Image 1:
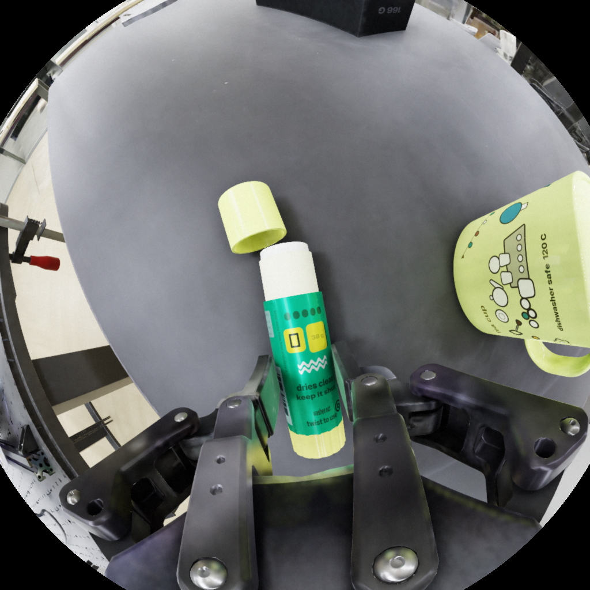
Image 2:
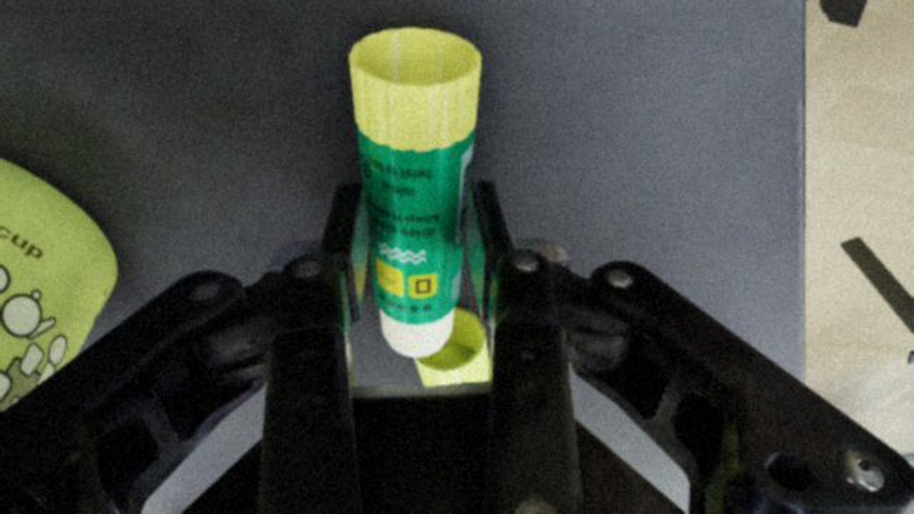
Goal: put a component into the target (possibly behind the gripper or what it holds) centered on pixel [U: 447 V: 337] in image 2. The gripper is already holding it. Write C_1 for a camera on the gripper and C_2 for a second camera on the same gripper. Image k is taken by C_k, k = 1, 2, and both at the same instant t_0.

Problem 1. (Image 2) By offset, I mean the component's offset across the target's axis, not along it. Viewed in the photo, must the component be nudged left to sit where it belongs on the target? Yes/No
No
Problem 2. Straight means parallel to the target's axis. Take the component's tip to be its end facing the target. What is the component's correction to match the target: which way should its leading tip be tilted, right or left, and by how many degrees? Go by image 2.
Right, 10 degrees
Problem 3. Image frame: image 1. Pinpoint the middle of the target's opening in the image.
(259, 241)
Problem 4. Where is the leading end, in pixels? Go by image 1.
(283, 248)
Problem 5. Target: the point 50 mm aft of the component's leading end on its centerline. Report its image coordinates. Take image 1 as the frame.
(301, 345)
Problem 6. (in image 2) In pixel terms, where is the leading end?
(417, 330)
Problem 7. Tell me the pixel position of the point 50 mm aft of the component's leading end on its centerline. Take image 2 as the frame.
(416, 239)
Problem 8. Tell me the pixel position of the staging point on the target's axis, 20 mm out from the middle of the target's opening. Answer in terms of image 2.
(440, 307)
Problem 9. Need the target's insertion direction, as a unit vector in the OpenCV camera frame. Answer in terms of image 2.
[0.12, 0.68, 0.73]
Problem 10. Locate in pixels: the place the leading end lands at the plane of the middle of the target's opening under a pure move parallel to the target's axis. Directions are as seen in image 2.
(421, 342)
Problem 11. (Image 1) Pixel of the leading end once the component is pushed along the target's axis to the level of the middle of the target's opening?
(278, 233)
